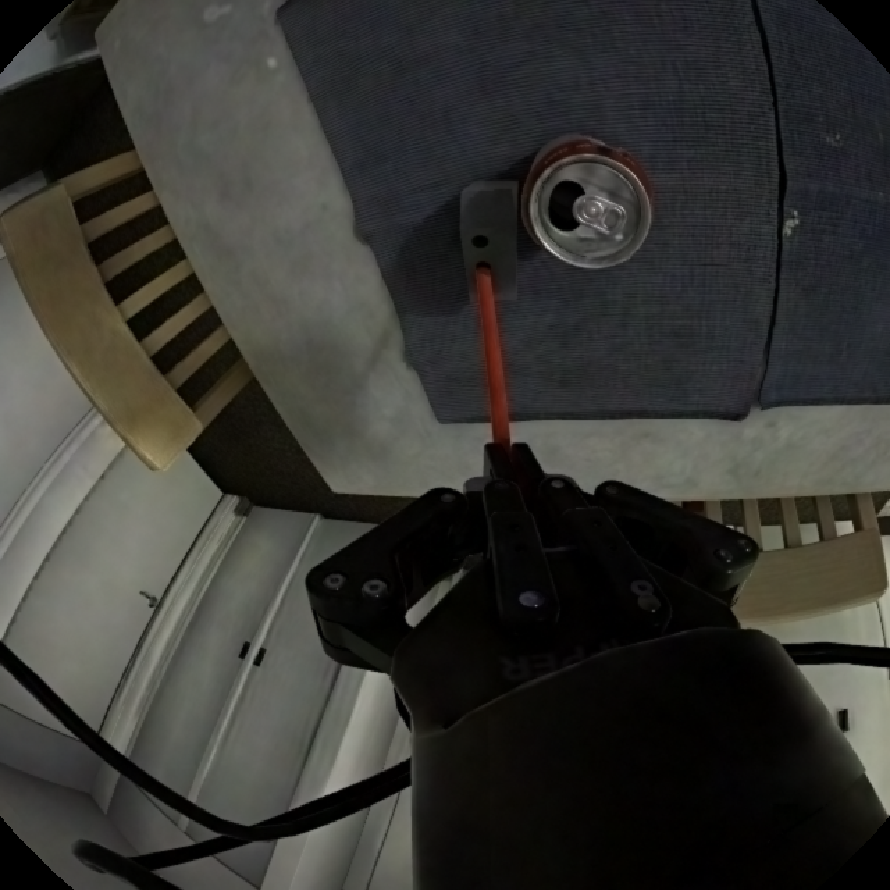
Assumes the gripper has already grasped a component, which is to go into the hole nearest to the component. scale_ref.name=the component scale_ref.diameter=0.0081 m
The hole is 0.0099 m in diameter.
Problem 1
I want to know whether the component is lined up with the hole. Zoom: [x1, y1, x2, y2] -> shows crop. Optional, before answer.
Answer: [420, 200, 560, 340]
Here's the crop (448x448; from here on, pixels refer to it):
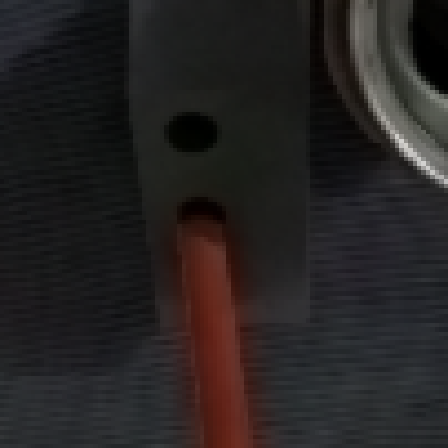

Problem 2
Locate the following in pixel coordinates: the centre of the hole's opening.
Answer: (200, 216)

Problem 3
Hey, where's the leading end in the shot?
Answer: (199, 228)

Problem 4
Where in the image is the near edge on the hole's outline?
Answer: (200, 198)

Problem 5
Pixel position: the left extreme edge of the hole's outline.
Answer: (174, 216)

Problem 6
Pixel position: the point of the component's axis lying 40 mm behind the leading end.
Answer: (219, 388)

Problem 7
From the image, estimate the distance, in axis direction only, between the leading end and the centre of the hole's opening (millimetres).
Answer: 7.9 mm

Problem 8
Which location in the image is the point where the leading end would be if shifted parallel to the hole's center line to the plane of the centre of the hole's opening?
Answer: (199, 200)

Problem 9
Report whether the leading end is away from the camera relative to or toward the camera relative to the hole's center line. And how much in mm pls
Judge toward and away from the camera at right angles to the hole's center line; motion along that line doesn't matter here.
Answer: toward, 4.4 mm

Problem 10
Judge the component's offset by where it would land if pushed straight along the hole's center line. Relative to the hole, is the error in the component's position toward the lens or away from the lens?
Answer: Toward the lens

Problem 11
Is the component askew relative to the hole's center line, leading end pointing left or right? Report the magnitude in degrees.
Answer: left, 5 degrees

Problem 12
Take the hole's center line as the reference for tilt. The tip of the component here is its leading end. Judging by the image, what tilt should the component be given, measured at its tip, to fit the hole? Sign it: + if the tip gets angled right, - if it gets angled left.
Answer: 5°

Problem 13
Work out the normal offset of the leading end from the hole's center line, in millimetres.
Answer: 4.4 mm

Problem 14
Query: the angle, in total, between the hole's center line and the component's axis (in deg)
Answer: 5 degrees
